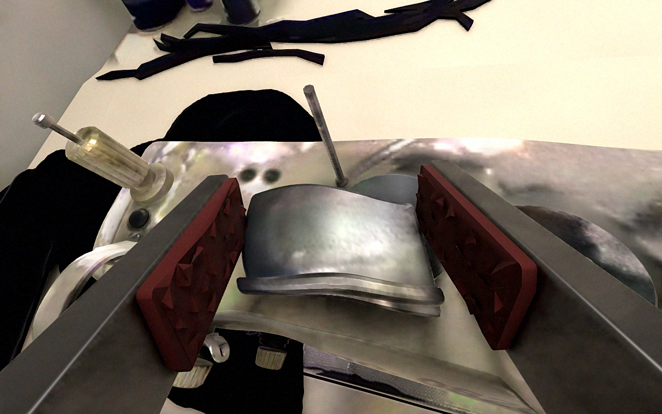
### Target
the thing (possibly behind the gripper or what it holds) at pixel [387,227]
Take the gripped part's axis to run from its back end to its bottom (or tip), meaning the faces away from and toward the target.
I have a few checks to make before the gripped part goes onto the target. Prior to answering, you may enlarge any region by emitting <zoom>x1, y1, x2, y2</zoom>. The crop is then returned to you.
<zoom>140, 84, 470, 414</zoom>
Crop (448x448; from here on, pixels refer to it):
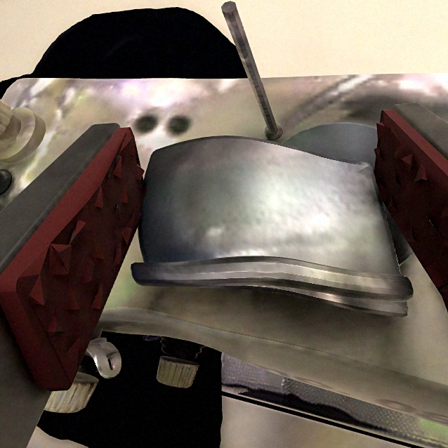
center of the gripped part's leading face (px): (266, 213)
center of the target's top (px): (335, 194)
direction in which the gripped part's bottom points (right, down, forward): [0.03, 0.49, 0.87]
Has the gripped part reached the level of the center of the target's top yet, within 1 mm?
no
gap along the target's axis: 1.4 cm
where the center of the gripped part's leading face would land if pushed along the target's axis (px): (279, 230)
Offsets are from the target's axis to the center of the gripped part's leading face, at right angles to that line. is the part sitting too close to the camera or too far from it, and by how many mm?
too close to the camera, 3 mm
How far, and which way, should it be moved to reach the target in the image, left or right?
15 mm right
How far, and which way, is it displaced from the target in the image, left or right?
15 mm left
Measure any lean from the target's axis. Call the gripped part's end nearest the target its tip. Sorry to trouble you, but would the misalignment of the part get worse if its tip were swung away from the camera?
No
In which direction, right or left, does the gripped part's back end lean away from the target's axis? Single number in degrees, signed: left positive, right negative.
-12.5
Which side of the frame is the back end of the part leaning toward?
Right
